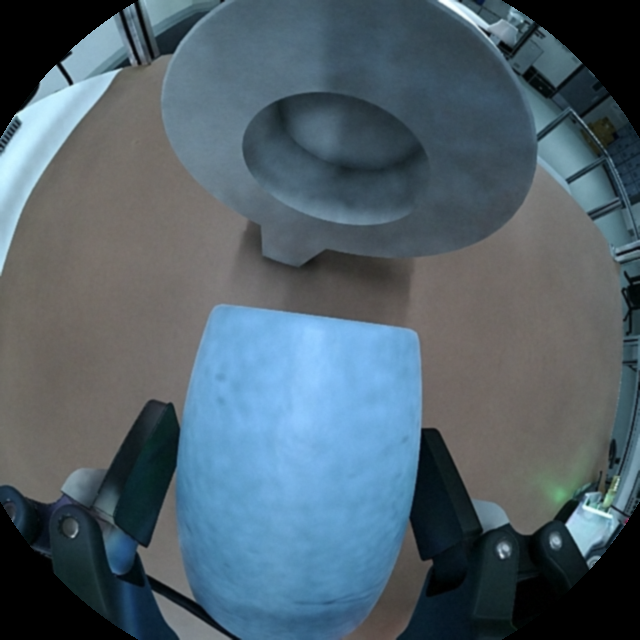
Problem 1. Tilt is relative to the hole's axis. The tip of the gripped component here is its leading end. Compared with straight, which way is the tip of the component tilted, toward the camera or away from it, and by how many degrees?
Toward the camera, 8.2°
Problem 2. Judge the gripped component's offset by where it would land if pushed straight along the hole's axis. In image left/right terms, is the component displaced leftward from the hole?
No
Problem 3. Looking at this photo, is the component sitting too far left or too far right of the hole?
It's sitting too far right.
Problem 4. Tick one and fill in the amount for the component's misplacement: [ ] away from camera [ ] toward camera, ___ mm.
Toward camera, 8.8 mm
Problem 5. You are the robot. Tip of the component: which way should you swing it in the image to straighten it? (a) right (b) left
a
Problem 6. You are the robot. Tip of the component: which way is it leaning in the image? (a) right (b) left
b
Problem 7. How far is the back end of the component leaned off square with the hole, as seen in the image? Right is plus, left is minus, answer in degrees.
7.9°
